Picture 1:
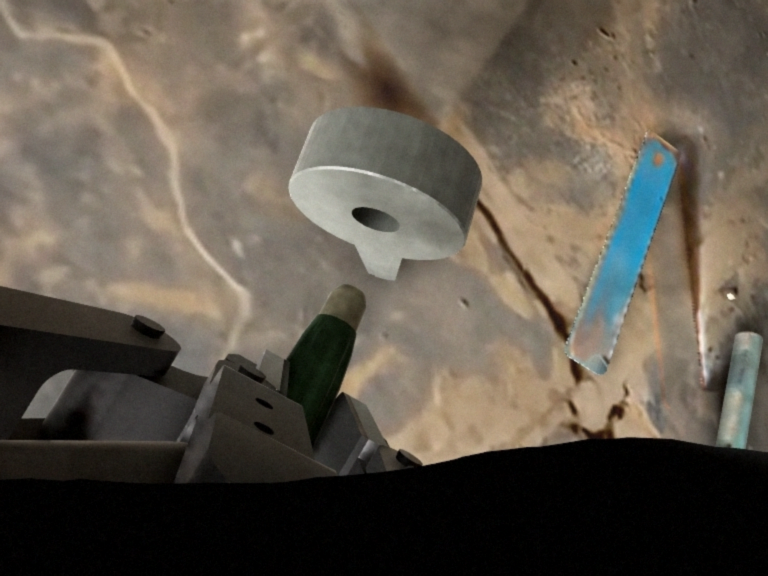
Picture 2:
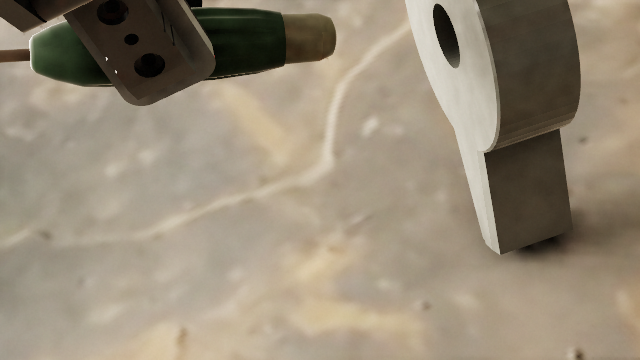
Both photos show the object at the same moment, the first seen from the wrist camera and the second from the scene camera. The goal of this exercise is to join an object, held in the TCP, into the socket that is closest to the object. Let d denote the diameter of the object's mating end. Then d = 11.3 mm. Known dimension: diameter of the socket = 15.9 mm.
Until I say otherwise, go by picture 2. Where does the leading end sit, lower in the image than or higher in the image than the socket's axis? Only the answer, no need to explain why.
Higher
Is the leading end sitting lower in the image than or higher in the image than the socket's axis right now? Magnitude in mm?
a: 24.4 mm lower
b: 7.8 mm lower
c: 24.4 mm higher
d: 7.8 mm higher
d
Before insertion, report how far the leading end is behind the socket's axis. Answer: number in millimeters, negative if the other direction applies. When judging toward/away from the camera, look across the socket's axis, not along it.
-4.8
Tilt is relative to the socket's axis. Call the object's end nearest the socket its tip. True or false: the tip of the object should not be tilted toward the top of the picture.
False
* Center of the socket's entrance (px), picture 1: [375, 220]
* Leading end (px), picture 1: [353, 290]
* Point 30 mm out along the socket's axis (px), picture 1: [345, 308]
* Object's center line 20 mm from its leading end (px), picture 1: [324, 350]
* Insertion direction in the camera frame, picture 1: [0.29, -0.91, 0.29]
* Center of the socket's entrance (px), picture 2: [446, 36]
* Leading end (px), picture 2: [335, 35]
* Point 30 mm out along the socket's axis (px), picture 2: [326, 74]
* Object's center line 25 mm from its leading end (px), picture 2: [226, 42]
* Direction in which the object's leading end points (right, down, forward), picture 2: [0.98, -0.08, 0.19]
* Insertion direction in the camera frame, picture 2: [0.93, -0.31, 0.18]
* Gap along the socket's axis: 26.4 mm
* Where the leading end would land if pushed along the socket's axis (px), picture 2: [441, 2]
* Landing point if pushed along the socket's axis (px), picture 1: [380, 209]
